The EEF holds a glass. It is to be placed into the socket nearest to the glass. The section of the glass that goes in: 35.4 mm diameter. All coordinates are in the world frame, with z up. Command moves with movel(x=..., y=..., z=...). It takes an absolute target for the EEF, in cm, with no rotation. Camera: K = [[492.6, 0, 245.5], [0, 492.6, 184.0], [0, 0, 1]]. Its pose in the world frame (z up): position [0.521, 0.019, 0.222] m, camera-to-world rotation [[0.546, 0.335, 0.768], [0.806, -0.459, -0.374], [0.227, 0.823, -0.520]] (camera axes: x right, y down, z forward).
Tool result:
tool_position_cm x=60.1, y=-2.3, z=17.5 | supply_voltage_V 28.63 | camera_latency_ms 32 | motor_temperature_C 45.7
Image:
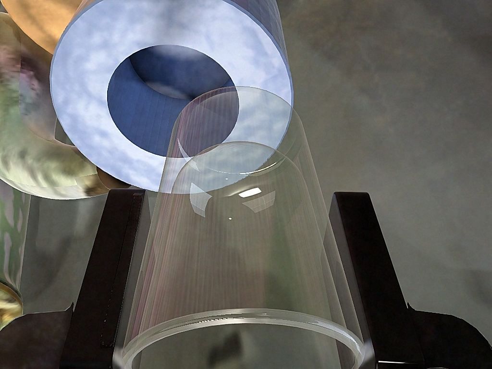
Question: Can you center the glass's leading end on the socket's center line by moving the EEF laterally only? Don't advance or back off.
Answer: movel(x=59.6, y=-4.1, z=17.3)
